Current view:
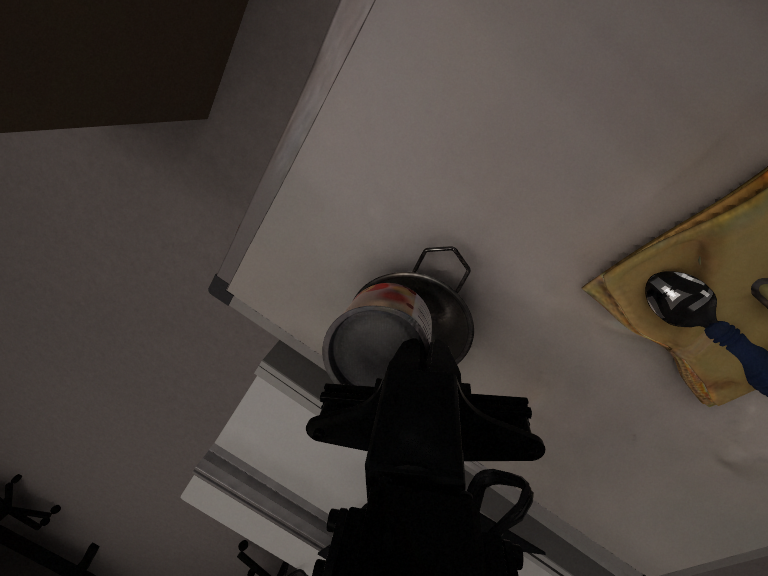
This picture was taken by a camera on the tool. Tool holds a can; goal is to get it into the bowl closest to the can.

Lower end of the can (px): (389, 323)
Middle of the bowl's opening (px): (408, 329)
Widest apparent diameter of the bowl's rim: 116 px
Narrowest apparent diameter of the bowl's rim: 94 px
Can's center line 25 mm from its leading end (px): (384, 337)
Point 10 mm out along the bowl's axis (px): (406, 337)
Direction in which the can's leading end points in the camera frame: [0.15, -0.28, 0.95]
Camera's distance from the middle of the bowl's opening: 27.4 cm
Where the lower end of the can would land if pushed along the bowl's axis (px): (391, 316)
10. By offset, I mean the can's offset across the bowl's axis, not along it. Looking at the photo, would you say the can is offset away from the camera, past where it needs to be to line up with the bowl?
No
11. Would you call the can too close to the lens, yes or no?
Yes
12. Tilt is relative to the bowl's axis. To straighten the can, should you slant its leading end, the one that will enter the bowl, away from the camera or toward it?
toward
